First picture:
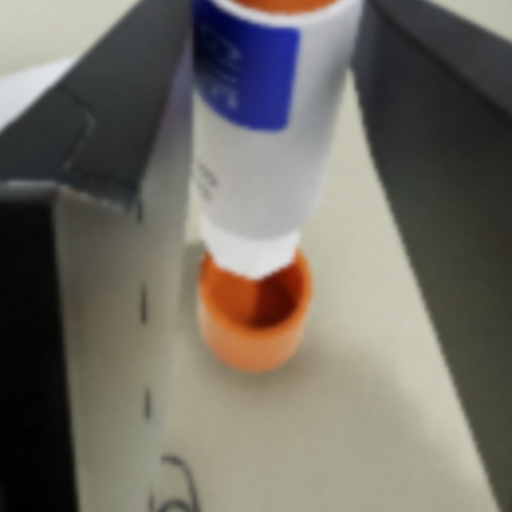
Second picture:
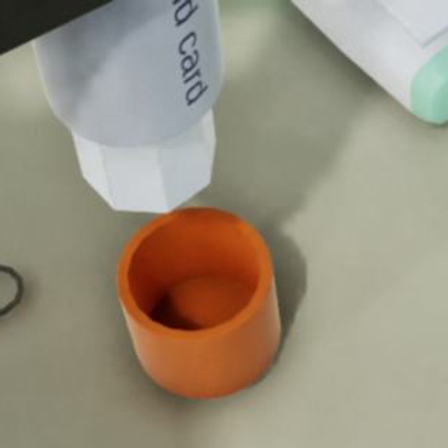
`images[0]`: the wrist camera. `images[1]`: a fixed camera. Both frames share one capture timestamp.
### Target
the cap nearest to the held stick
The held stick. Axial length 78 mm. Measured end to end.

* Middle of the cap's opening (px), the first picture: [254, 279]
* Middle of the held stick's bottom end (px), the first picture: [250, 229]
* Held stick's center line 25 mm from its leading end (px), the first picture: [258, 147]
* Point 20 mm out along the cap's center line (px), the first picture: [259, 231]
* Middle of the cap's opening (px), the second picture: [193, 272]
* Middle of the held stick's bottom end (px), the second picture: [149, 157]
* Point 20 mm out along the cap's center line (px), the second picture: [175, 190]
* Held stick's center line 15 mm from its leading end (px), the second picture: [135, 82]
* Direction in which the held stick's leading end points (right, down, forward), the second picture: [0.03, 0.47, 0.88]
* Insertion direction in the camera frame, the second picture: [0.07, 0.47, 0.88]
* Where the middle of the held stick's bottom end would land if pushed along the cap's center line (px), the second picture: [175, 264]
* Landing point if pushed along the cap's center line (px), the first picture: [245, 291]
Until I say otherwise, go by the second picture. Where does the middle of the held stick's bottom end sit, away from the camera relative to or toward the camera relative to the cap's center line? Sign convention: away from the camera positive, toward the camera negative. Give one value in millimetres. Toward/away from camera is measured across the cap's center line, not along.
1.9
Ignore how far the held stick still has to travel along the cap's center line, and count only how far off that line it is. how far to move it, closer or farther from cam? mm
closer, 1.9 mm
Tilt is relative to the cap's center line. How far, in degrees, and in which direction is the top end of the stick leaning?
2° to the right
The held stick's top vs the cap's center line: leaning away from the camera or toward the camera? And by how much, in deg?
1 degree toward
